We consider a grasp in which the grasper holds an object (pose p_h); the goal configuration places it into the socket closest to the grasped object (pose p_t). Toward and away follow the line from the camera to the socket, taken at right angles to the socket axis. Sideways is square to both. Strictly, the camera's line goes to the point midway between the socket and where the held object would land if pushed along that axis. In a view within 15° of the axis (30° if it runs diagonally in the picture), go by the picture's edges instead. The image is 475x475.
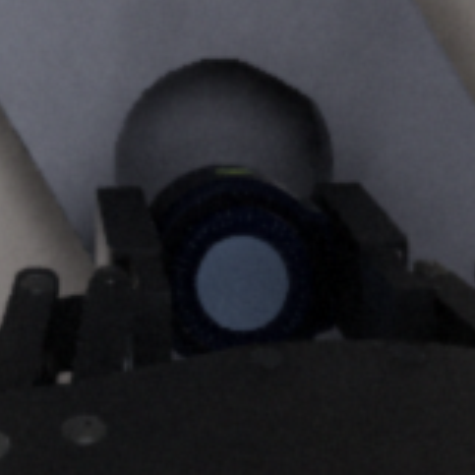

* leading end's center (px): [230, 256]
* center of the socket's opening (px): [224, 163]
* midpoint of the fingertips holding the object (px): [232, 247]
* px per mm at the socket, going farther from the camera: 6.0
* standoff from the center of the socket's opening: 6.6 mm
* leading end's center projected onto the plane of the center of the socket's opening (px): [222, 239]

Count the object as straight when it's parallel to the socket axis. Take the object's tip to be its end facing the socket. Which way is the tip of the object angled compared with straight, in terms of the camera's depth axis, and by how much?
Away from the camera, 4°

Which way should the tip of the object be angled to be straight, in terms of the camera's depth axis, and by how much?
Toward the camera, 4°

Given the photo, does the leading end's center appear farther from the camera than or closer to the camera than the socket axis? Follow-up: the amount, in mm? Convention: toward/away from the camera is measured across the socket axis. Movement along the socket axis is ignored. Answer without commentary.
farther, 11.1 mm

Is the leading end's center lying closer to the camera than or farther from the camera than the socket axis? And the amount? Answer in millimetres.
farther, 11.1 mm

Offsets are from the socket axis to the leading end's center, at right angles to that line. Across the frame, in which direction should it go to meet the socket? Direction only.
right
